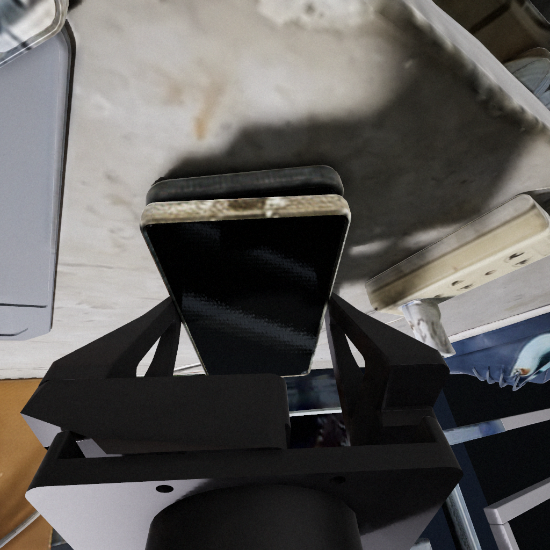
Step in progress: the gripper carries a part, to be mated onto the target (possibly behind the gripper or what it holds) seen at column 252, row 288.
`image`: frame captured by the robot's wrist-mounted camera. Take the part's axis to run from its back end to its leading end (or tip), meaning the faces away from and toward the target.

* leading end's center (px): [254, 310]
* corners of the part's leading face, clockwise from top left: [140, 200], [347, 191], [307, 361], [209, 368]
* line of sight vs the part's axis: 60°
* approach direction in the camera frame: [-0.17, -0.87, 0.46]
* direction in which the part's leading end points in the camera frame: [-0.08, -0.80, 0.59]
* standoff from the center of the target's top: 1.66 cm
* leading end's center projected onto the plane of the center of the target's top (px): [250, 285]
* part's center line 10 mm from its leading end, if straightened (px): [257, 327]
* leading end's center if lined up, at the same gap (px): [256, 313]
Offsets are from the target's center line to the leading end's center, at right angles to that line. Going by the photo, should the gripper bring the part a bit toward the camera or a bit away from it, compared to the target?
A bit away from the camera, 4.8 mm.
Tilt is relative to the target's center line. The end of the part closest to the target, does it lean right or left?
It leans right.
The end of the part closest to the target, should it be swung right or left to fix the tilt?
It should be swung left.
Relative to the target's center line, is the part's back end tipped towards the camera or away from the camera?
towards
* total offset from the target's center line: 0.48 cm
